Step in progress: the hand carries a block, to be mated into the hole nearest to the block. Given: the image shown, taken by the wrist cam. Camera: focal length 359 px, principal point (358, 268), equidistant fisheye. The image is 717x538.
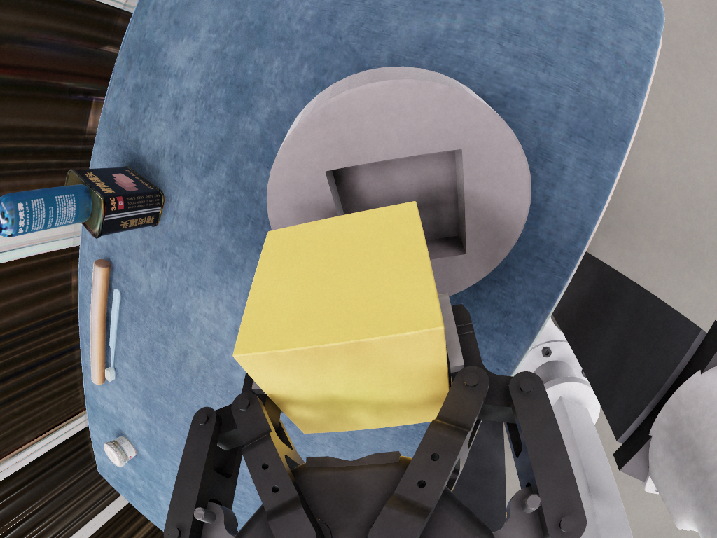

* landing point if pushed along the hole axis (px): (357, 233)
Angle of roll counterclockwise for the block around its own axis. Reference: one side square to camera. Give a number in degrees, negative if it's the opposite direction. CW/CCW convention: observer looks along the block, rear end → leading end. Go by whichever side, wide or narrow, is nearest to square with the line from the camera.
14
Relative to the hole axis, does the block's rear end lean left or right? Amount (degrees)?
0°
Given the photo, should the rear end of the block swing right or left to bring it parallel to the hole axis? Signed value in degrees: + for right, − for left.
0
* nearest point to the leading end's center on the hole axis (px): (408, 251)
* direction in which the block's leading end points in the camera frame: [0.00, -0.68, 0.74]
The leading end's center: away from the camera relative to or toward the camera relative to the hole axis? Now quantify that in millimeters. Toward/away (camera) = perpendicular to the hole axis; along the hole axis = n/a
away, 10.3 mm
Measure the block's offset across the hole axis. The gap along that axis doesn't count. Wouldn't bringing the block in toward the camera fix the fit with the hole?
Yes
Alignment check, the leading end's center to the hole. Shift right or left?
right
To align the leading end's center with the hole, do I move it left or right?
right
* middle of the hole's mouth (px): (402, 215)
